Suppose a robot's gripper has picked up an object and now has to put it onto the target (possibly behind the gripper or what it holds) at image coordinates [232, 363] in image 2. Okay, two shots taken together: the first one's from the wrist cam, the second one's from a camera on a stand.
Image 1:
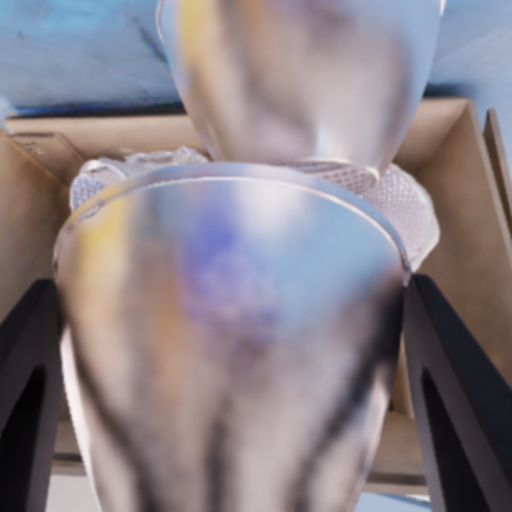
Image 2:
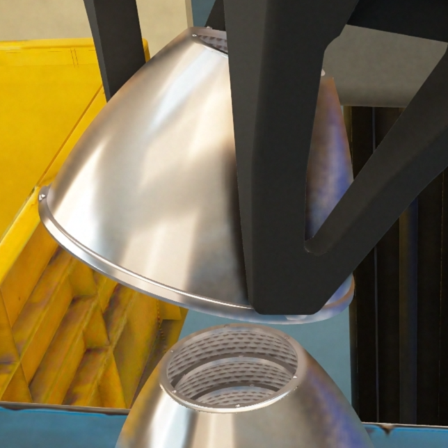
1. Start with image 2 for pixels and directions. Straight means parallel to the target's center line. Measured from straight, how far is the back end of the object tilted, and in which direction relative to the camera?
8°, away from the camera
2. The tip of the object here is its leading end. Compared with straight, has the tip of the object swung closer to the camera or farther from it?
closer
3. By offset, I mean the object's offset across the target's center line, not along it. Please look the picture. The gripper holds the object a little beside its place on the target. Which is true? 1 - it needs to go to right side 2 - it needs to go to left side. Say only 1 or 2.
1
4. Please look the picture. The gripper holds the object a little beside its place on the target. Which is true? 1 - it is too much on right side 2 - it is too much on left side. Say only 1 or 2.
2
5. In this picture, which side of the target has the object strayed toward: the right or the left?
It has strayed toward the left.
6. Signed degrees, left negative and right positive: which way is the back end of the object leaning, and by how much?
+22°
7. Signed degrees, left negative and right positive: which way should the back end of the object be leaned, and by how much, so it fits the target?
-22°
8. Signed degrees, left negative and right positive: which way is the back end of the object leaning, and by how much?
+22°
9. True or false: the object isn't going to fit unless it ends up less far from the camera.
True
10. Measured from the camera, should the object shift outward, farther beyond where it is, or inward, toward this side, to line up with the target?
Inward
